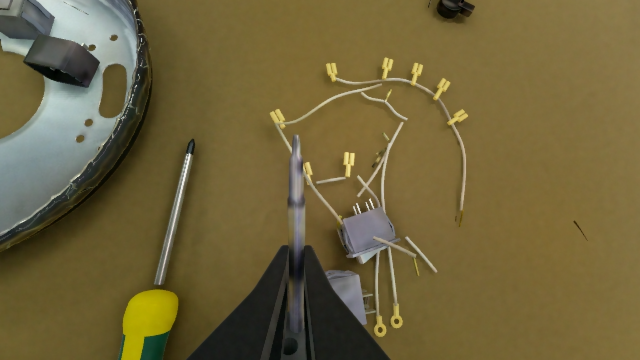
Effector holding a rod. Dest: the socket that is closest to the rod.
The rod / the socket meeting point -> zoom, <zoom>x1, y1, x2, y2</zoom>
<zoom>240, 250, 350, 360</zoom>
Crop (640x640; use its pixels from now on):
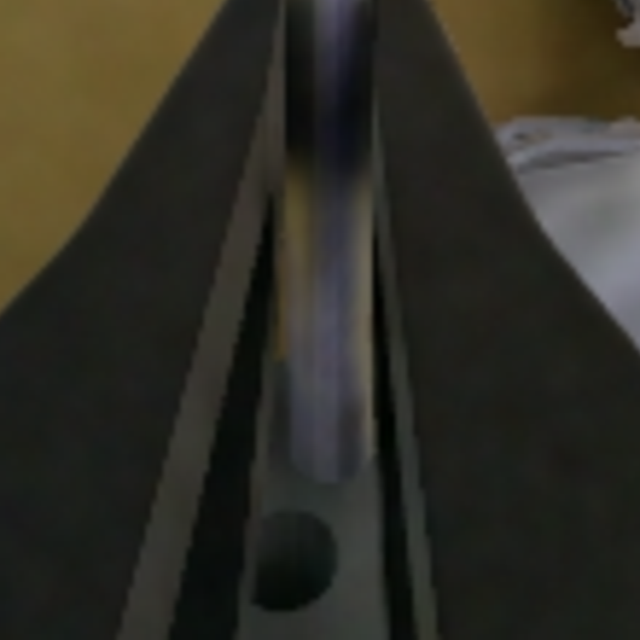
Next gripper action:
Shift the rod 3.6 mm left and 8.6 mm toward the camera. Then push it straight in.
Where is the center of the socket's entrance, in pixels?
[286, 559]
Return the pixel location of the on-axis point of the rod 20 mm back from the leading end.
[331, 266]
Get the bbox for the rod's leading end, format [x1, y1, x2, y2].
[289, 414, 374, 491]
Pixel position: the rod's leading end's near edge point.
[332, 492]
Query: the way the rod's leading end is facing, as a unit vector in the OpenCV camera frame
[-0.03, 0.94, 0.34]
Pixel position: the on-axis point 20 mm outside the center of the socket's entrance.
[286, 366]
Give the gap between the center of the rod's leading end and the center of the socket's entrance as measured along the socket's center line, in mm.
0.4 mm
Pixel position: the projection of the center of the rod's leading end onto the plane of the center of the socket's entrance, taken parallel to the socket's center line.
[332, 455]
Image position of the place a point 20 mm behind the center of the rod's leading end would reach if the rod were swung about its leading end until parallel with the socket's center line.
[335, 267]
